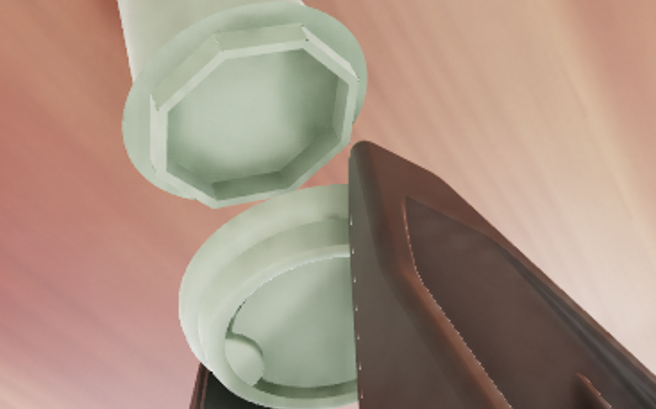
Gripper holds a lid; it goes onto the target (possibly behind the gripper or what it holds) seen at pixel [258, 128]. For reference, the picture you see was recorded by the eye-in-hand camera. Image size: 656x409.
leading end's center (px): [321, 287]
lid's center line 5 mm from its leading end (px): [328, 319]
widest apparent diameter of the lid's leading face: 286 px
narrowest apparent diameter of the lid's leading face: 187 px
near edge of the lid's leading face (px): [280, 193]
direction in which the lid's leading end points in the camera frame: [-0.17, -0.58, 0.80]
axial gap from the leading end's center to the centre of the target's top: 22.1 mm
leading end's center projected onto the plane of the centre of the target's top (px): [268, 170]
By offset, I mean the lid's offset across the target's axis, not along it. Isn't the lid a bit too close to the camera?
No
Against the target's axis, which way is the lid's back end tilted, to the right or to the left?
left
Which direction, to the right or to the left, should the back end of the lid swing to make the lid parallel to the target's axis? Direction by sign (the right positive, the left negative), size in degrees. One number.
8
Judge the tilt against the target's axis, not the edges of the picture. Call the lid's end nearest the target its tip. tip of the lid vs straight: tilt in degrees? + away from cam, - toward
+4°
